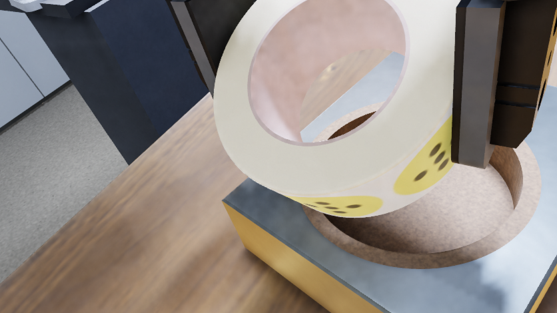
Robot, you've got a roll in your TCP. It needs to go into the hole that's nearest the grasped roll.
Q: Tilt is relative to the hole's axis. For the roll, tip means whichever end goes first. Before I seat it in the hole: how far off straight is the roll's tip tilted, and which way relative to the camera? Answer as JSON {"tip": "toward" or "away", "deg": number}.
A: {"tip": "away", "deg": 26}

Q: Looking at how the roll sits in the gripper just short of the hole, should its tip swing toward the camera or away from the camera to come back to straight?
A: Its tip should swing 26° toward the camera.

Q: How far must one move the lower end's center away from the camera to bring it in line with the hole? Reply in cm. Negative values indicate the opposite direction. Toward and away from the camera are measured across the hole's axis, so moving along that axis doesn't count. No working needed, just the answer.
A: 0.5

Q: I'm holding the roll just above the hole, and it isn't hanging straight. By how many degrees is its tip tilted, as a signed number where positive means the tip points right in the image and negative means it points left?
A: 14°

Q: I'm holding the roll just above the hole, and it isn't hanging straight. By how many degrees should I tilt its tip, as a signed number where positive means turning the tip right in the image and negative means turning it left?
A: -14°
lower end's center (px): (359, 109)
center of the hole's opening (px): (409, 167)
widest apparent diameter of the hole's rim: 211 px
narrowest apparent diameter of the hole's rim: 148 px
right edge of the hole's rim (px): (519, 161)
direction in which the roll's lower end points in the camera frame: [0.47, 0.28, 0.84]
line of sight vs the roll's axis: 31 degrees
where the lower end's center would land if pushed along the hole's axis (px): (367, 179)
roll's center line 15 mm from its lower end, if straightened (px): (354, 64)
